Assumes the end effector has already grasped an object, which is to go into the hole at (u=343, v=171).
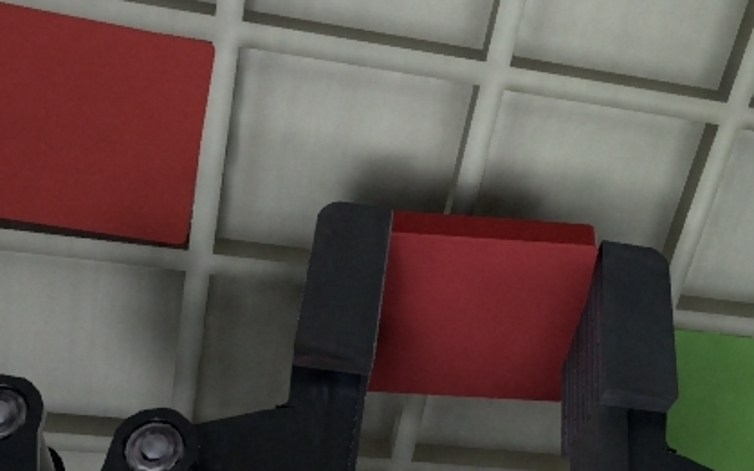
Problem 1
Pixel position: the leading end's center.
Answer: [470, 299]
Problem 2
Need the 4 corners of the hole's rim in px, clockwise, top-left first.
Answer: [237, 45], [481, 84], [435, 280], [211, 254]
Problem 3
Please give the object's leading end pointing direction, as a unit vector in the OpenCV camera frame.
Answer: [-0.03, -0.60, 0.80]
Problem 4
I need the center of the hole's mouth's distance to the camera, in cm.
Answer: 12.1 cm
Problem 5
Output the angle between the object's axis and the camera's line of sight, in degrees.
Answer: 45
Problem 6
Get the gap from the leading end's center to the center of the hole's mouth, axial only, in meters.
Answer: 0.007
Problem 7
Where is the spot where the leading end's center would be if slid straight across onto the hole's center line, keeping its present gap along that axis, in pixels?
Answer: [342, 202]
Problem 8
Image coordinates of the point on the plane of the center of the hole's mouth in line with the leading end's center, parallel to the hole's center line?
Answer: [464, 266]
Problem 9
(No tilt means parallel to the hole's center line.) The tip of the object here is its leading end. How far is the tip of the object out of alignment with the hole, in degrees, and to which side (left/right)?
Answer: 7 degrees, right
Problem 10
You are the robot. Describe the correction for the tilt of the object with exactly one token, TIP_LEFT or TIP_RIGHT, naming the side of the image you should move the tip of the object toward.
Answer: TIP_LEFT
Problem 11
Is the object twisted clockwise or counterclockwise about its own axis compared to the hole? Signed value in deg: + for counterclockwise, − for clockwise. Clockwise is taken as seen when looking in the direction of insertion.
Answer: 8
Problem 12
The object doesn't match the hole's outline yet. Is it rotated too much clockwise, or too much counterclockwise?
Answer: It's rotated too much counterclockwise.
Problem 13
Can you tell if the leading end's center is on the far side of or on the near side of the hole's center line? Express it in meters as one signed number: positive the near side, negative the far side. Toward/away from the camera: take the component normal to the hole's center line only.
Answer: -0.015
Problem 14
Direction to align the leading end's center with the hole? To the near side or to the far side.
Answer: near side
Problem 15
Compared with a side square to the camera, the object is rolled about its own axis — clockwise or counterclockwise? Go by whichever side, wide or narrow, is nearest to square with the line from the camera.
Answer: clockwise
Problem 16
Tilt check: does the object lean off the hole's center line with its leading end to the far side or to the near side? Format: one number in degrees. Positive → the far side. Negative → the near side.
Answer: -9
